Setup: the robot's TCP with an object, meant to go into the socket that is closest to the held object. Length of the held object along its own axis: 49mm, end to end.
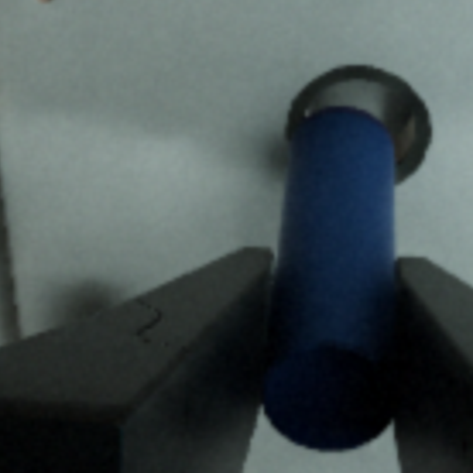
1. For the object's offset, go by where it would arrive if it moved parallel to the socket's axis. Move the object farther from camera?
No
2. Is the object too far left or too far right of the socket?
left
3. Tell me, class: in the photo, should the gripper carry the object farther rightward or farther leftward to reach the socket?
It should carry it farther rightward.
